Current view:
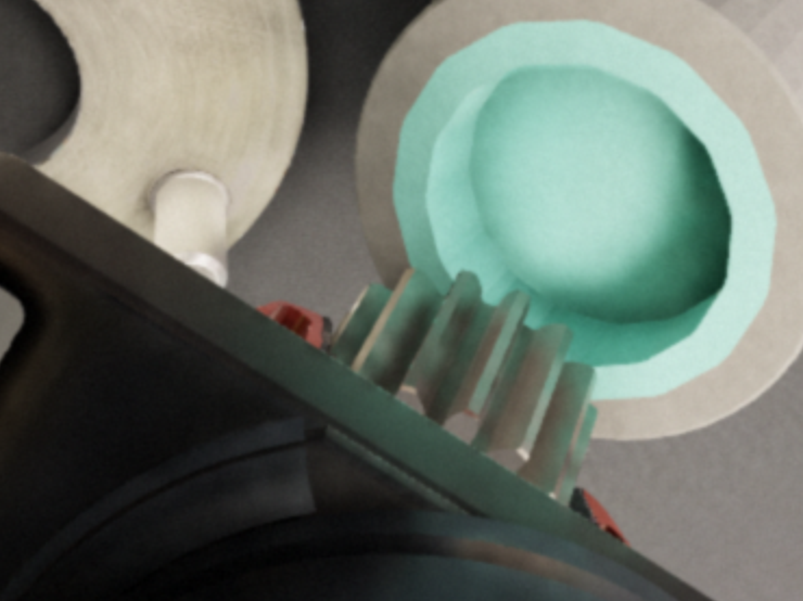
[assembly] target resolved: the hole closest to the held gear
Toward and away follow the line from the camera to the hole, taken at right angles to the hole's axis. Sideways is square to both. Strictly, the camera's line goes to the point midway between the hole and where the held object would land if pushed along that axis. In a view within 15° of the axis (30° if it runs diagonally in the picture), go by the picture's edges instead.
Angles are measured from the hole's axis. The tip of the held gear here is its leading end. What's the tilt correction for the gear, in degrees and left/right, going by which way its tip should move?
13.6° right
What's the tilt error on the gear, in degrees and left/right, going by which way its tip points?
13.6° left
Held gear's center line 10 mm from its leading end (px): (447, 417)
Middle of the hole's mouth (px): (569, 224)
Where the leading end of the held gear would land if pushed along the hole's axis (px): (493, 344)
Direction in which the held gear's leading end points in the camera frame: [0.32, -0.65, 0.69]
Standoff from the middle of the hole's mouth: 9.7 mm
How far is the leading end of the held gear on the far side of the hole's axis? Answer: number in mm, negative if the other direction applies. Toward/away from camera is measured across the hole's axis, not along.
26.5
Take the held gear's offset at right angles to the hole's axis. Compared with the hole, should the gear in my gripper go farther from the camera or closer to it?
It should go closer to the camera.
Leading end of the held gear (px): (467, 372)
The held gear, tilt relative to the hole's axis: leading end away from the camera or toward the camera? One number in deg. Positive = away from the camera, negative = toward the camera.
-5.2
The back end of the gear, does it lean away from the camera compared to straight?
Yes
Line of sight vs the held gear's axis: 47.7°
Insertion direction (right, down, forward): [0.46, -0.45, 0.76]
